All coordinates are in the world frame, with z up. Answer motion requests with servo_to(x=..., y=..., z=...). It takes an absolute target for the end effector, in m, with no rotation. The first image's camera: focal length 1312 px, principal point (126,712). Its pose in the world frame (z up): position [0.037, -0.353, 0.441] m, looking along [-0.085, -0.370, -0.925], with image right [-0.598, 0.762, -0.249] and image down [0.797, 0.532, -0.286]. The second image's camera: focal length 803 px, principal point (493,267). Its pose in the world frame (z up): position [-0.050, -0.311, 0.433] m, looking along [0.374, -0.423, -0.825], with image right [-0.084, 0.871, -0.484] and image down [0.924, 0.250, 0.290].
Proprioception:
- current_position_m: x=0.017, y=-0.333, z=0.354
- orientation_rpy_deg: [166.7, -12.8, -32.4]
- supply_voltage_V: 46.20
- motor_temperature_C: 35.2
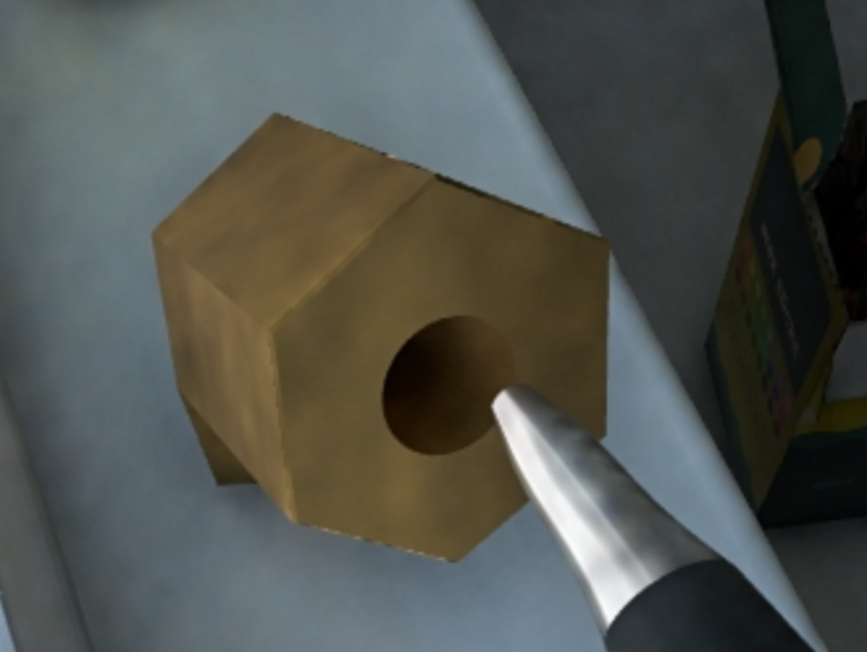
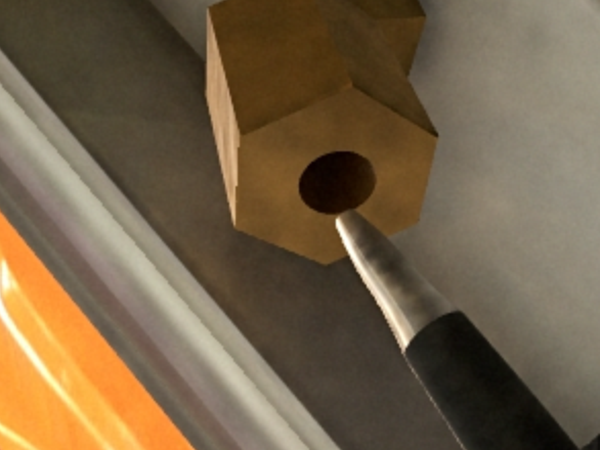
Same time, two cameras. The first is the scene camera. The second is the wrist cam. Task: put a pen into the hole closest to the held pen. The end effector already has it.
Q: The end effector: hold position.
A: servo_to(x=0.017, y=-0.333, z=0.354)
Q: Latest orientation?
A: [166.7, -12.8, -32.4]
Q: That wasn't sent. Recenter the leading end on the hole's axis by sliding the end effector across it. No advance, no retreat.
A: servo_to(x=0.019, y=-0.333, z=0.353)
